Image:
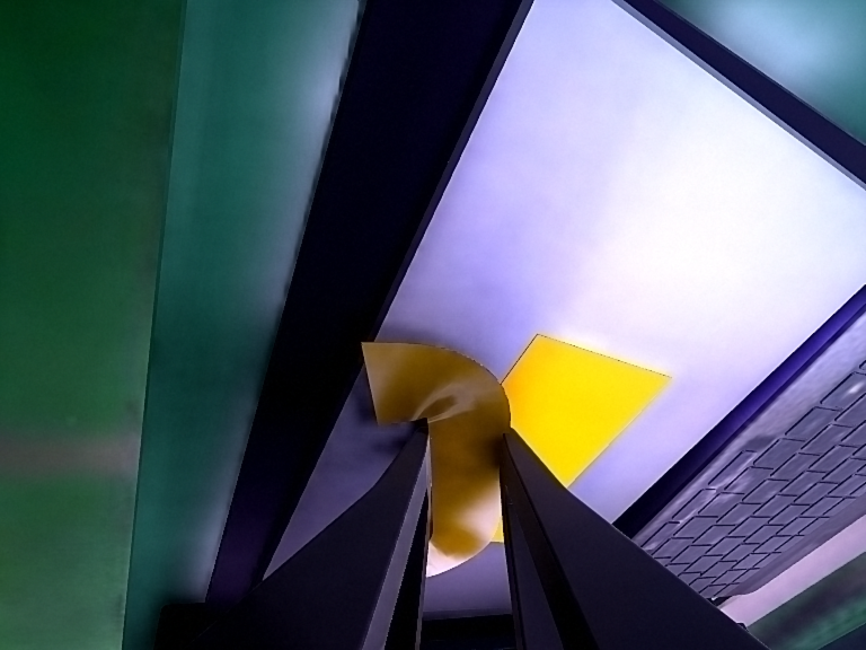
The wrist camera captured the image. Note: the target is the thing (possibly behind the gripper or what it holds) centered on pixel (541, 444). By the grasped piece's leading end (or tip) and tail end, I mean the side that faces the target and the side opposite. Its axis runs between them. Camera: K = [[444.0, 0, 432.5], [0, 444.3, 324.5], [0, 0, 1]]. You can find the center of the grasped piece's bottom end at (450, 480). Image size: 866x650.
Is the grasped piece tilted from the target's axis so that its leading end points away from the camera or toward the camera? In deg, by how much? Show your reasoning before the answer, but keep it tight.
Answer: Leading end at (450, 480)
10 mm back along its center line: (456, 516)
If it were straight, that would be at (460, 514)
The difference has a component of 0.3 px away from the camera
At about 2.1 px/mm, that's 0.3 / 2.1 = 0.1 mm
Its tail end leans asin(0.1 / 10) = 1° that way, so its leading end points toward the camera
Final answer: toward, 1°
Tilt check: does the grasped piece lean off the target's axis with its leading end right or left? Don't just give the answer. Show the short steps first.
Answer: Leading end at (450, 480)
10 mm back along its center line: (456, 516)
If it were straight, that would be at (460, 514)
The difference has a component of 4.5 px left
At about 3.97 px/mm, that's 4.5 / 3.97 = 1.1 mm
Its tail end leans asin(1.1 / 10) = 6° that way, so its leading end points right
Final answer: right
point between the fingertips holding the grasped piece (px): (465, 445)
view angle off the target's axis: 57°
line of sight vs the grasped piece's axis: 59°
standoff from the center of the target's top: 4.6 mm
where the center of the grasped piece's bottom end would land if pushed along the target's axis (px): (446, 466)
